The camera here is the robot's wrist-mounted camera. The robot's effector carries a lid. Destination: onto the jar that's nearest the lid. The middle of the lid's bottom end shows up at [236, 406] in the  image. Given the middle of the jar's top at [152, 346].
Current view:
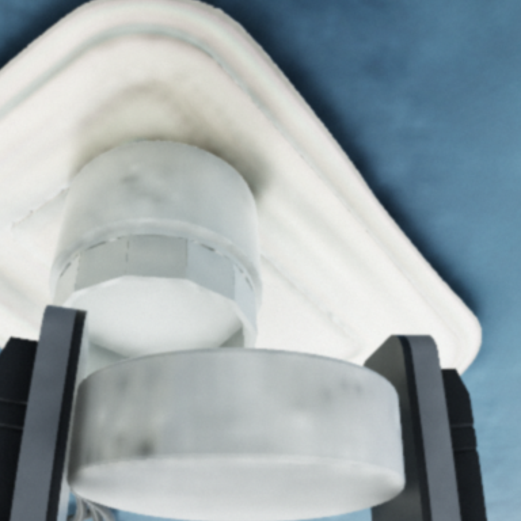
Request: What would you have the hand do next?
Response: Tilt the lid's back end 2° to the right and 14° toward the viewer, pivoting on its leading end. Shift the lid 1.62 cm to the left and 2.70 cm away from the viewer. Then push it straight on.
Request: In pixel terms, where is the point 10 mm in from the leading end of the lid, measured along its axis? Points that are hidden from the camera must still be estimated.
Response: [236, 463]
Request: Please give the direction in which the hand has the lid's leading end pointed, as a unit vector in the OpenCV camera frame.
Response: [0.01, -0.79, 0.61]
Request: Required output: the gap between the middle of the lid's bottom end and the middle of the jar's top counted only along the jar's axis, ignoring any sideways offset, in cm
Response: 3.30 cm
